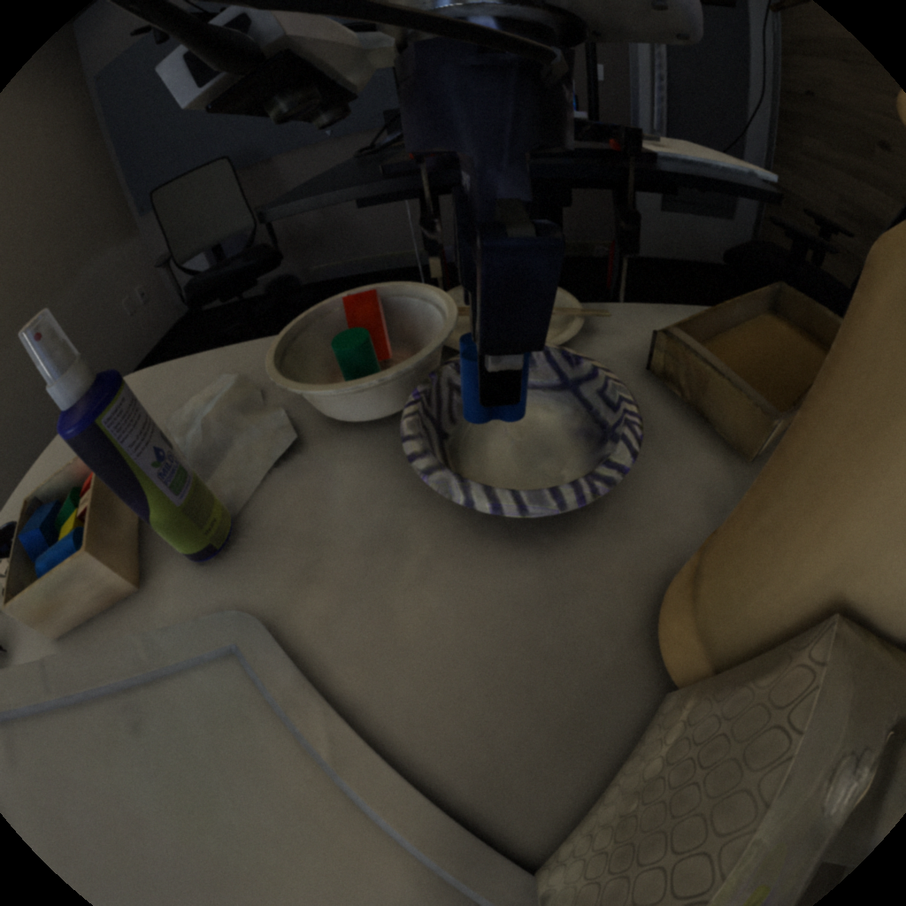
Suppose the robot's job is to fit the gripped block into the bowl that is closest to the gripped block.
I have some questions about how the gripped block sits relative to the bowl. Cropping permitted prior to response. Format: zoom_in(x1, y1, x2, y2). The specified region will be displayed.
zoom_in(210, 170, 740, 700)
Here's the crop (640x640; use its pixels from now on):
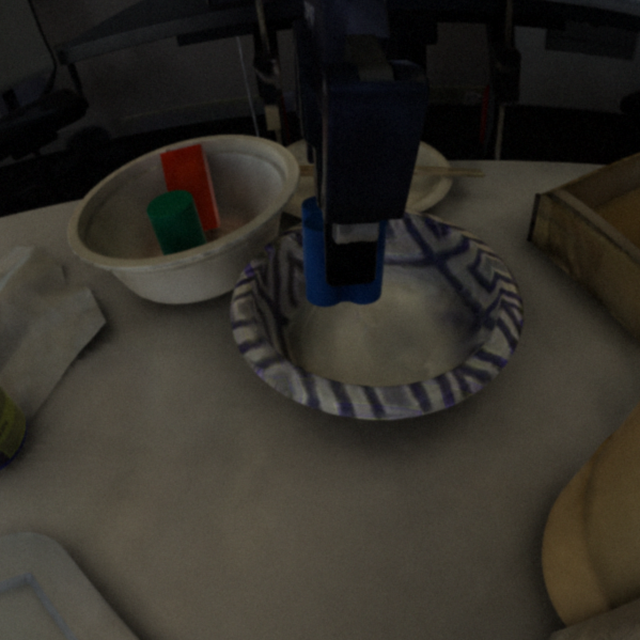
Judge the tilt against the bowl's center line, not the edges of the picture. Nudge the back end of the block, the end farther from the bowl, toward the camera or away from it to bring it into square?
Toward the camera
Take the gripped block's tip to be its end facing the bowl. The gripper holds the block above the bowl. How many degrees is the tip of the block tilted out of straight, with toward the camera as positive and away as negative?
+7°
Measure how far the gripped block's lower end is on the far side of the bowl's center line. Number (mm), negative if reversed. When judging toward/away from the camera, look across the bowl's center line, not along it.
-5
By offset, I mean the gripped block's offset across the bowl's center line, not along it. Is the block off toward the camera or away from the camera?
toward the camera
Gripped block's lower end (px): [341, 283]
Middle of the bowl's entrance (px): [377, 283]
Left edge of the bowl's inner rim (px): [253, 287]
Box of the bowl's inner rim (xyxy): [253, 212, 501, 386]
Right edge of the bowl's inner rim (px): [498, 280]
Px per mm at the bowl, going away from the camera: 1.4
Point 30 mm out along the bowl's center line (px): [376, 235]
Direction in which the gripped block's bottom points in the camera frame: [0.05, 0.73, 0.68]
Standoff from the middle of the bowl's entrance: 5 mm
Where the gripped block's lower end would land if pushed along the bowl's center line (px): [342, 290]
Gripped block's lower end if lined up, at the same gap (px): [377, 275]
